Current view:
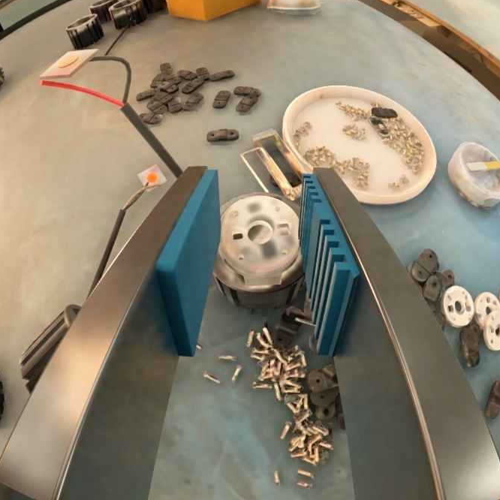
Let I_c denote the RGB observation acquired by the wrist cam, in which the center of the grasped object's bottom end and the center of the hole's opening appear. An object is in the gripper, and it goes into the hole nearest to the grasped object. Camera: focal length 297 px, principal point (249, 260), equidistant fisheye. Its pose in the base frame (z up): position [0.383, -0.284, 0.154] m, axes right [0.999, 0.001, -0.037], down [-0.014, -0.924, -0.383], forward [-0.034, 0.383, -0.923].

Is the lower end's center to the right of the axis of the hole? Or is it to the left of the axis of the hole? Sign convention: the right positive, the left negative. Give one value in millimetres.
0.0
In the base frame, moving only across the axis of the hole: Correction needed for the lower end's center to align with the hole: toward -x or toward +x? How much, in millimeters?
0.1 mm -x
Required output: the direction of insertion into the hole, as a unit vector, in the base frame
[0.00, 0.00, -1.00]
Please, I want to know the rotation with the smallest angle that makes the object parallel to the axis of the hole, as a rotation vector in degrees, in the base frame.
[-4, 0, 0]
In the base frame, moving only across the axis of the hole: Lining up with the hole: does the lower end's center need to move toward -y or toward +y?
+y
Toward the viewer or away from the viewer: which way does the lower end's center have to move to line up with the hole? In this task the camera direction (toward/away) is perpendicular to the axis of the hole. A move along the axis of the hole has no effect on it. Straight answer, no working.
Away
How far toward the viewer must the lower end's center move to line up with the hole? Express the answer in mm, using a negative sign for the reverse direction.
-17.2
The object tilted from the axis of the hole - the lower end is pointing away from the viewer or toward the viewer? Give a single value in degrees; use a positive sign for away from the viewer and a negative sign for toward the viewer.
+4.1
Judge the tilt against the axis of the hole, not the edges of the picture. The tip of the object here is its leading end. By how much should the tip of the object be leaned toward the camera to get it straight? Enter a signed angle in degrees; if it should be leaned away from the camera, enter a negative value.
4.1°
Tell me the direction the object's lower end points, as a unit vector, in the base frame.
[-0.01, 0.07, -1.00]
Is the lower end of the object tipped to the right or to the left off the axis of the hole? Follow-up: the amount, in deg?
0.3° left
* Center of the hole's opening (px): (259, 238)
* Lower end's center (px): (259, 235)
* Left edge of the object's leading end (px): (218, 236)
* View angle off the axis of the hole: 26.9°
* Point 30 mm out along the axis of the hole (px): (258, 199)
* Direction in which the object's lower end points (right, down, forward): [0.03, 0.32, 0.95]
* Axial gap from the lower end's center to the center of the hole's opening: 35.5 mm
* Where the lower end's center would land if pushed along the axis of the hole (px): (260, 274)
